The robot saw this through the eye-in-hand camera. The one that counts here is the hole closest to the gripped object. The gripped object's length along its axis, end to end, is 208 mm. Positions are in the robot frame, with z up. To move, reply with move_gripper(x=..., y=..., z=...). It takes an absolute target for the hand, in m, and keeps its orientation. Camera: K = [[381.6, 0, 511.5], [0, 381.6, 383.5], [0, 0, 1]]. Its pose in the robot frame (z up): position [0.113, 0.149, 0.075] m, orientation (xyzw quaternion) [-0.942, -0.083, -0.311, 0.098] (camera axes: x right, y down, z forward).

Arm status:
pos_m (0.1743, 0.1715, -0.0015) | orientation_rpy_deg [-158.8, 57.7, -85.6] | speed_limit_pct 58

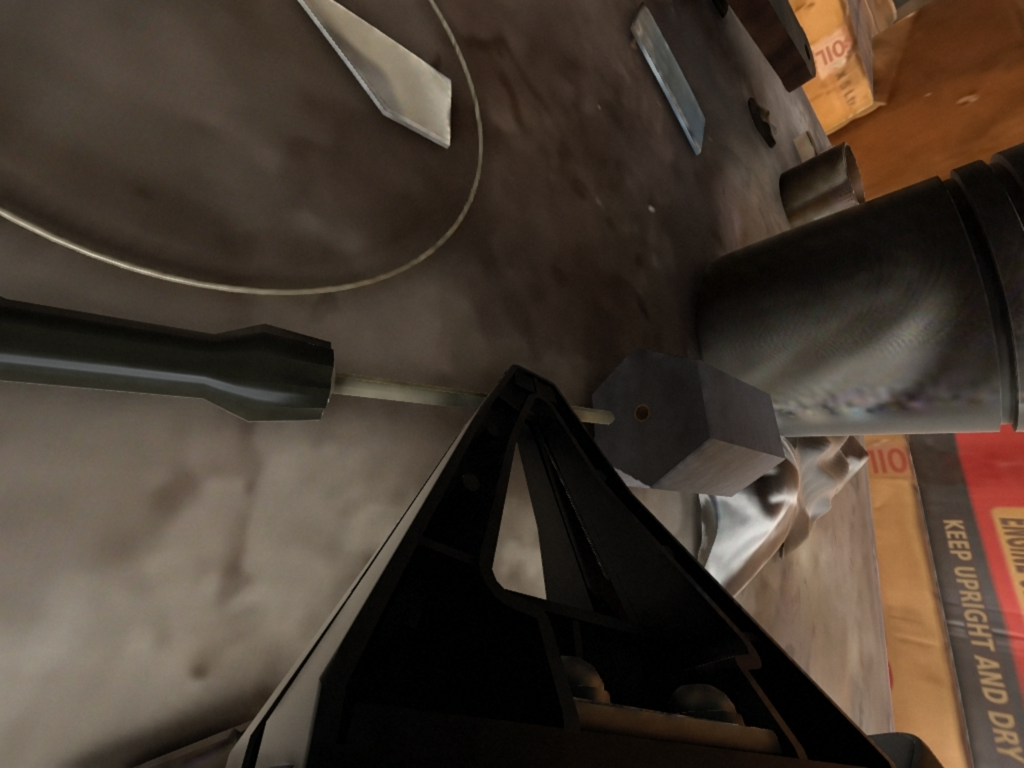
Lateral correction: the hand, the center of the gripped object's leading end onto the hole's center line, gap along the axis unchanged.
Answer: move_gripper(x=0.1743, y=0.1754, z=-0.0009)
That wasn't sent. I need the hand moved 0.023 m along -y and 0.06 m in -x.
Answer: move_gripper(x=0.1143, y=0.1485, z=-0.0015)
